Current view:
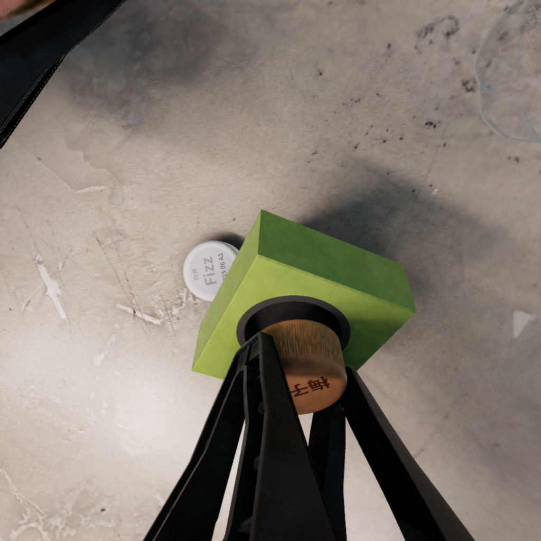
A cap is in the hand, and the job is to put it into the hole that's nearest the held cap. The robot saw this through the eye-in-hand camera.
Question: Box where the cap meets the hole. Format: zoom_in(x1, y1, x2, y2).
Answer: zoom_in(220, 260, 400, 440)
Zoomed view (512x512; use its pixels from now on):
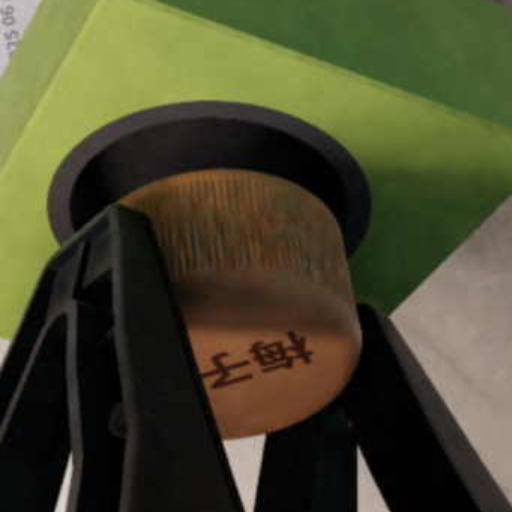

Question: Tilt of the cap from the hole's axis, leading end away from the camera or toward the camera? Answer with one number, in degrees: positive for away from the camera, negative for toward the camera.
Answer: 2

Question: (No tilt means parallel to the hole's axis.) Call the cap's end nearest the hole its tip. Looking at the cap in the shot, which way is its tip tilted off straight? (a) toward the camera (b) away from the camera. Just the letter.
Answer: b

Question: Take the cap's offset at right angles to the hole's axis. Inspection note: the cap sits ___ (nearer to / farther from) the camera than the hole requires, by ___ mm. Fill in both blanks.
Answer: Farther from, 0.6 mm

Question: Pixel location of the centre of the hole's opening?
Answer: (208, 214)

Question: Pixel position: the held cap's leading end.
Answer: (211, 258)

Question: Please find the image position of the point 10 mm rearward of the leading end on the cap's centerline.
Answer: (220, 330)

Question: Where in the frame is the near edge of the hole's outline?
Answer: (207, 117)

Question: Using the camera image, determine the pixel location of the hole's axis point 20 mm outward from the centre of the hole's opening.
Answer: (210, 360)

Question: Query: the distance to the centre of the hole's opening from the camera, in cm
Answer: 15.0 cm

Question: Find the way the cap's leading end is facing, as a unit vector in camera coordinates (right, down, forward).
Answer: [-0.05, -0.65, 0.76]

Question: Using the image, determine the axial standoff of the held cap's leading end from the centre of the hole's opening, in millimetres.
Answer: 5.9

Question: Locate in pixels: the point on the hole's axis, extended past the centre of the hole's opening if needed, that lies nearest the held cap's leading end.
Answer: (208, 254)

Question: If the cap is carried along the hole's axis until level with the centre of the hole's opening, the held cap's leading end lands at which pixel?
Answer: (211, 217)
